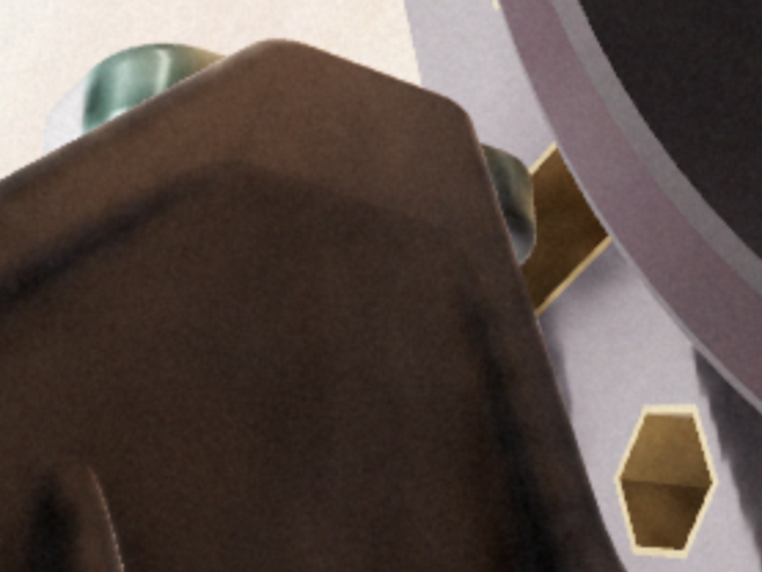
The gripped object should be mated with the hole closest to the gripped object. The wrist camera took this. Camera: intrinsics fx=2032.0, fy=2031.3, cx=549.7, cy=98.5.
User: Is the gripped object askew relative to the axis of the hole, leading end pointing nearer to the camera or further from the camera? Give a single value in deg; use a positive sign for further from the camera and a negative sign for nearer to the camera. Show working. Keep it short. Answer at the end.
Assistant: If it were straight, the gripped object would be seen about 58° from end-on
It's seen about 57° from end-on
Its tail end leans 58 - 57 = 1° nearer to the camera, so its leading end points further from the camera
=> 1

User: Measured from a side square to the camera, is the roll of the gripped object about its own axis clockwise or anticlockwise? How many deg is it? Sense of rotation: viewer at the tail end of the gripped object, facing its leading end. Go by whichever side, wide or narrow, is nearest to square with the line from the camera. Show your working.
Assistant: Across its leading end, its midline runs from (494, 212) to (499, 286)
Square to the camera, that would run from (508, 208) to (484, 289)
So it's rolled about 34° anticlockwise
=> Anticlockwise, 34°

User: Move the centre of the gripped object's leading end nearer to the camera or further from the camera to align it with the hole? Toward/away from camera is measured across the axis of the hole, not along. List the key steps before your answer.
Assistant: Leading end at (496, 248), hole at (585, 186)
Gap along the axis ≈ 6.9 mm
Pushed straight in, it lands at (599, 267)
Its miss has a component of 28.8 px nearer to the camera
Scale that way ≈ 9.81 px/mm
Offset = 28.8 / 9.81 = 2.9 mm
=> Further

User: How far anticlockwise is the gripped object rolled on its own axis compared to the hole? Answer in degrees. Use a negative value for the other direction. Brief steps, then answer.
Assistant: Across its leading end, its midline runs from (494, 212) to (499, 286)
Matched to the hole, that would run from (490, 215) to (502, 283)
So it's rolled about 9° clockwise
=> -9

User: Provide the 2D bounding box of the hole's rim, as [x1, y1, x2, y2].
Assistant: [501, 49, 679, 318]

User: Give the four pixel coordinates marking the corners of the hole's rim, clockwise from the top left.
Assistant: (644, 49), (679, 163), (528, 318), (501, 207)

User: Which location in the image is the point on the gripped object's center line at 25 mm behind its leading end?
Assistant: (80, 123)

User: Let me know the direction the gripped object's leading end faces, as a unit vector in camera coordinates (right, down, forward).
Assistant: [0.78, 0.28, 0.55]

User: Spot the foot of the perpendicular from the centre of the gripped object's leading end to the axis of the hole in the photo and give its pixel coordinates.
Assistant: (484, 166)
